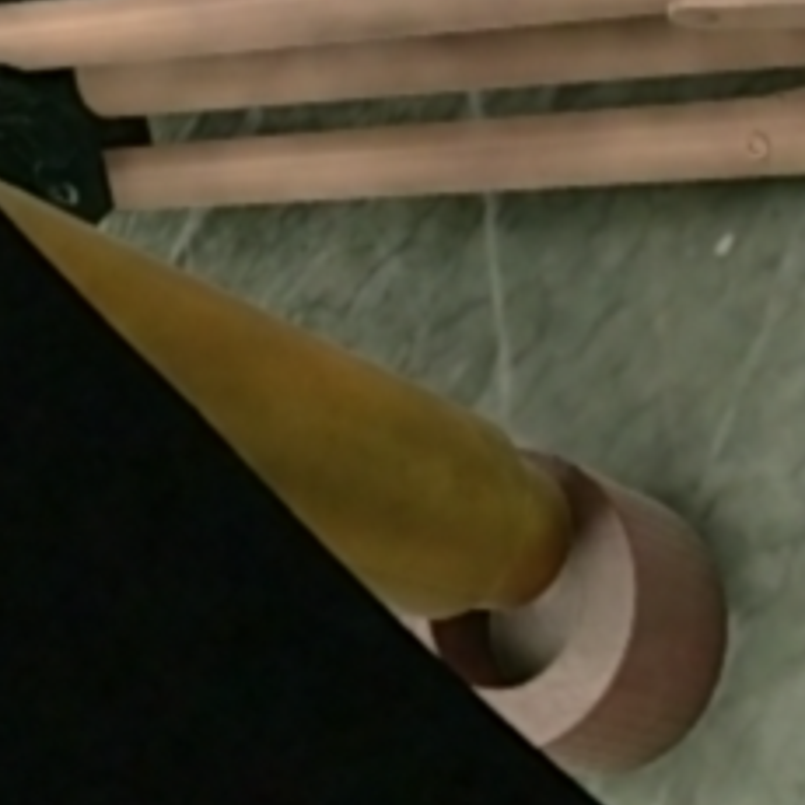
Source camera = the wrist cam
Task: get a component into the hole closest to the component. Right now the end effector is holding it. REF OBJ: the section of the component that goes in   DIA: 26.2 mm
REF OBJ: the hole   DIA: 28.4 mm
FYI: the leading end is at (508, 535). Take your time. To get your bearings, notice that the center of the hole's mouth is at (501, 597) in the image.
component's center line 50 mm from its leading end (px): (328, 473)
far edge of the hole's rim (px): (432, 572)
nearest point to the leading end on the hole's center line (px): (492, 594)
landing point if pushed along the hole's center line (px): (517, 539)
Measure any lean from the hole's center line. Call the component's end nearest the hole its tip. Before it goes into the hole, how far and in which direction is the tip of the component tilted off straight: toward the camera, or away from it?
2.9° away from the camera
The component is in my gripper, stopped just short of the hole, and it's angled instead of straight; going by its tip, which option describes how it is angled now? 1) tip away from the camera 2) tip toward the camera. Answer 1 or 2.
1
